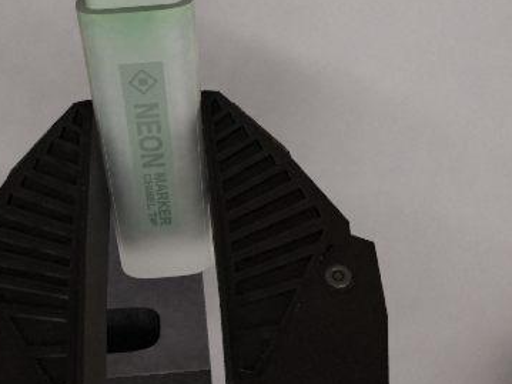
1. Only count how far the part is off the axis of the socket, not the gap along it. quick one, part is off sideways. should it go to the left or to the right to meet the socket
to the left
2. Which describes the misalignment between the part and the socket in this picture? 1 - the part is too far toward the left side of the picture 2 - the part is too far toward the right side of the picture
2
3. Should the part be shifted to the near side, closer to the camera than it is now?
No
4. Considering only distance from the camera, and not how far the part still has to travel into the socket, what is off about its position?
It is too close to the camera
